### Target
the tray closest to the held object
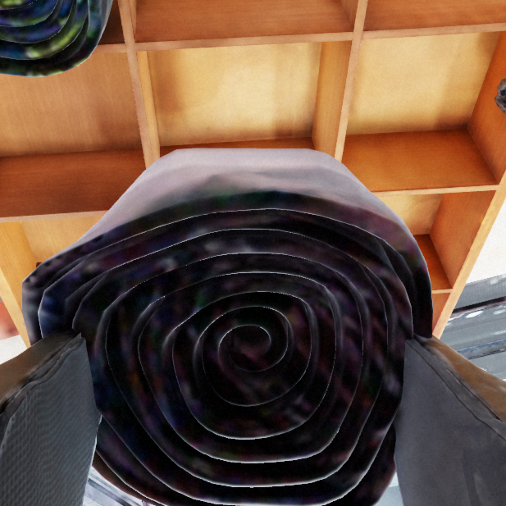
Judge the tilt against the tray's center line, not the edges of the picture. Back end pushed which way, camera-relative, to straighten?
Away from the camera.

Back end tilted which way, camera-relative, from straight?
Toward the camera.

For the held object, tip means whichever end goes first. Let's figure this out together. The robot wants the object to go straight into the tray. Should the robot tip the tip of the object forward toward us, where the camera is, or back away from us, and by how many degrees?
Forward toward us, 32.6 degrees.

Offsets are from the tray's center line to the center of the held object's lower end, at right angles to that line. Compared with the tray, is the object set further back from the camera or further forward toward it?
Further forward

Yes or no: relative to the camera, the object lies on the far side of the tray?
No

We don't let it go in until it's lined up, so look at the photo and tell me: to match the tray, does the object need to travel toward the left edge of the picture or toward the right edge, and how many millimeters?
Toward the right edge, 7 mm

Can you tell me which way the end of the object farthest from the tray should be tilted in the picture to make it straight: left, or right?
Right

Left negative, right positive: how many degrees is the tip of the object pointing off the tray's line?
2.5°
